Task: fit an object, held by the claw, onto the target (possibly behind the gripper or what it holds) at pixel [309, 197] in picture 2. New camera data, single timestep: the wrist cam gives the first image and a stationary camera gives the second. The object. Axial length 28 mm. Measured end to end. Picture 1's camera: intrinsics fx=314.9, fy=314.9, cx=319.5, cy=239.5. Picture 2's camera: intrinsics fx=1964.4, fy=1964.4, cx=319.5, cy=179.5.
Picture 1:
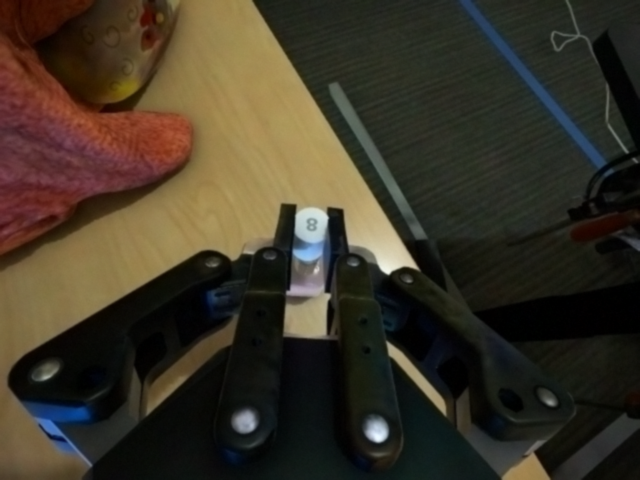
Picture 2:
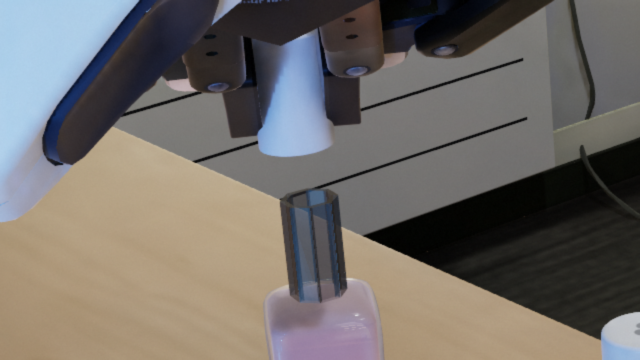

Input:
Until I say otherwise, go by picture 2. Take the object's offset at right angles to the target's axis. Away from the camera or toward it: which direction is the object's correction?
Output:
Toward the camera.

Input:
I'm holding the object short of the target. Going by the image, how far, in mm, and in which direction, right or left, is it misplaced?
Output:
1.4 mm, left

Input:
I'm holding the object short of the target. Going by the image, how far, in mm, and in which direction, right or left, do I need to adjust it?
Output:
1.4 mm, right

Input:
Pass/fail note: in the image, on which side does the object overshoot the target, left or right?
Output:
Left
